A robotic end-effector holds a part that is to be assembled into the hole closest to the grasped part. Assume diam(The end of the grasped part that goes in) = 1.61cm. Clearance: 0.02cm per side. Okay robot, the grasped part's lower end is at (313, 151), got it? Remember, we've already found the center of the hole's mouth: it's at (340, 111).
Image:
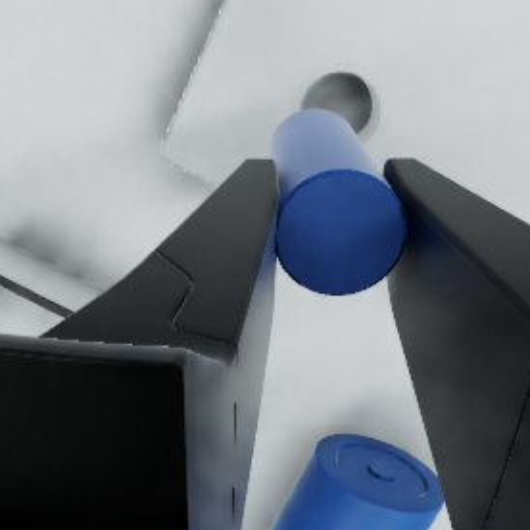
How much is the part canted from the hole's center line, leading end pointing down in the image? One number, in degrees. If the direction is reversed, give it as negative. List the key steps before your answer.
Leading end at (313, 151)
30 mm back along its center line: (329, 193)
If it were straight, that would be at (323, 183)
The difference has a component of 9.6 px down in the image
At about 6.83 px/mm, that's 9.6 / 6.83 = 1.4 mm
Its tail end leans asin(1.4 / 30) = 3° that way, so its leading end points up in the image
=> -3
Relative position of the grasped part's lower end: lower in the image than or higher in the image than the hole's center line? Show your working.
Leading end at (313, 151), hole at (340, 111)
Gap along the axis ≈ 24.9 mm
Pushed straight in, it lands at (308, 133)
Its miss has a component of 21.5 px down in the image
Scale that way ≈ 4.7 px/mm
Offset = 21.5 / 4.7 = 4.6 mm
=> Lower
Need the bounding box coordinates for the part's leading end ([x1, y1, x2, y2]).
[269, 108, 357, 194]
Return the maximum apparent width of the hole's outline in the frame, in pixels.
80 px
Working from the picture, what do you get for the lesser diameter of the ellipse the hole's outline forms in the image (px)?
77 px
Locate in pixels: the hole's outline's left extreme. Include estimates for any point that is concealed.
(300, 112)
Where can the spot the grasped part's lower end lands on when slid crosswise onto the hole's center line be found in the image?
(351, 126)
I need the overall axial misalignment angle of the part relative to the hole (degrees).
3°
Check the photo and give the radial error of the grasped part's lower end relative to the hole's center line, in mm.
8.2 mm
